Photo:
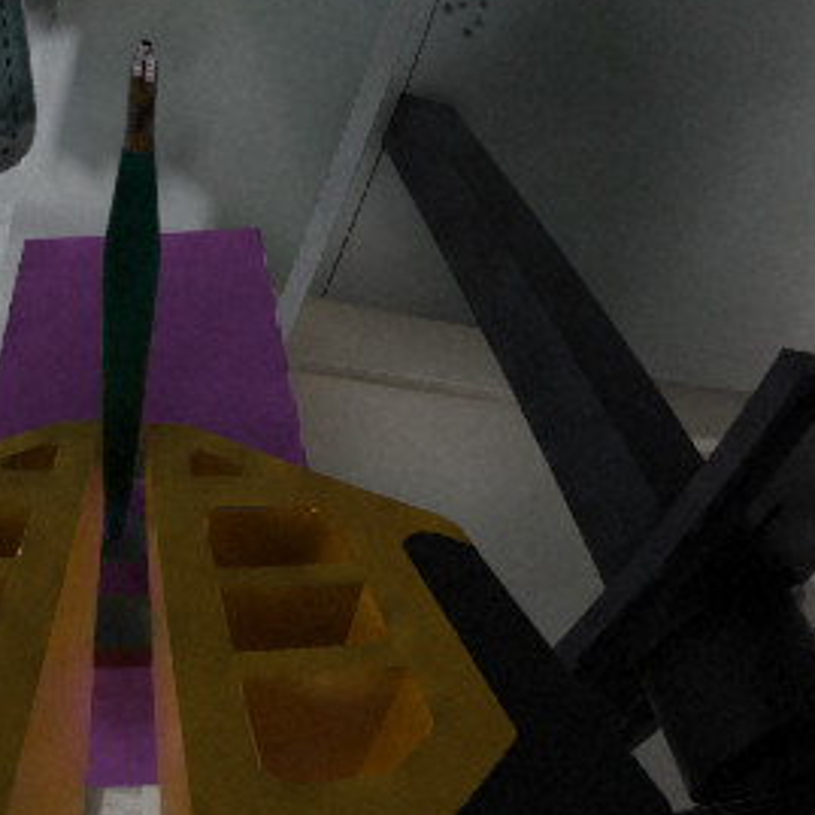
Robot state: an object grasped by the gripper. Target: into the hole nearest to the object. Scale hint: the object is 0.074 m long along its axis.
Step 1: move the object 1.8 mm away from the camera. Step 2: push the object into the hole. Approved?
No. Tilt the object's rear end 5 degrees left and 14 degrees away from the camera, pivoting on its leading end. Then make that move, and push it straight in.
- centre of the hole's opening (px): [118, 537]
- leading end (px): [114, 537]
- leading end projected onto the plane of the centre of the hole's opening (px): [116, 547]
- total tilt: 15 degrees
